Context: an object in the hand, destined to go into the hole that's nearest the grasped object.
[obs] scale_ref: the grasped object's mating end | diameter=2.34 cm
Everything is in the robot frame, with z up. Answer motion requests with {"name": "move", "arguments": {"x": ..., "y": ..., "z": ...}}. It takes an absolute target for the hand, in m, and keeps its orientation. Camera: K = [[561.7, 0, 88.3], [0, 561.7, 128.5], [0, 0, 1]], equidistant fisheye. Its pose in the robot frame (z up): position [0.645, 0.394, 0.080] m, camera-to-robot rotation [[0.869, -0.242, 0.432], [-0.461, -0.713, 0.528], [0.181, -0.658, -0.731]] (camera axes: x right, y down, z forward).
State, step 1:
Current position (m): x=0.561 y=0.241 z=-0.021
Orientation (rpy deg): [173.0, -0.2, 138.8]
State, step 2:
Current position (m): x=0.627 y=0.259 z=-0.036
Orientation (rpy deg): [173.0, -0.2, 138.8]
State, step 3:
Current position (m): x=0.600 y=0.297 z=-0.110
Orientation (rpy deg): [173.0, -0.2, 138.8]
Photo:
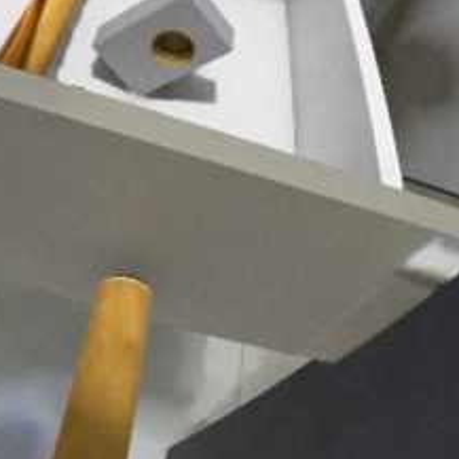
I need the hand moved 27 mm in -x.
{"name": "move", "arguments": {"x": 0.573, "y": 0.297, "z": -0.110}}
